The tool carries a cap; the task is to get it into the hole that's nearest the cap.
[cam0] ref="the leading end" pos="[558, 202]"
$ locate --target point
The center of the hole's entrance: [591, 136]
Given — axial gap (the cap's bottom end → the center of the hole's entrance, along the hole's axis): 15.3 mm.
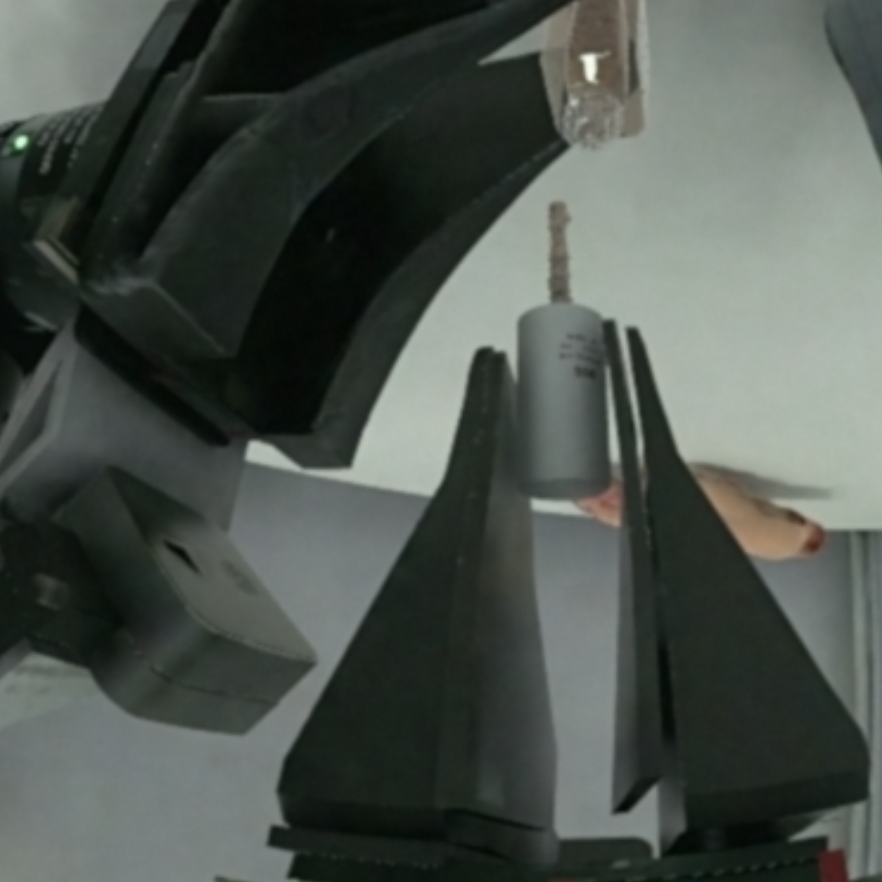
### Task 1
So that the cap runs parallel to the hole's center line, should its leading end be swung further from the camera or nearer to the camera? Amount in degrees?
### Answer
Further, 1 deg

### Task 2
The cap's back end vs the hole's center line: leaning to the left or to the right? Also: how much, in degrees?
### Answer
Right, 5 deg

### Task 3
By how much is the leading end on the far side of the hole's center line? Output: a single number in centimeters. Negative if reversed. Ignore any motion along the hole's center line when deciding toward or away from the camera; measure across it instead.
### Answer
+0.3

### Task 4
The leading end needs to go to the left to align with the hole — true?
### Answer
No

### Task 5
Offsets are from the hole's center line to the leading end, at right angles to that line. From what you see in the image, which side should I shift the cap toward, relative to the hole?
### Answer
The right

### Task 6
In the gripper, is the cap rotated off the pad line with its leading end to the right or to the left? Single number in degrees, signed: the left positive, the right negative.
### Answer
-1
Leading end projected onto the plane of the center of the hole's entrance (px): [564, 142]
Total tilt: 6 deg
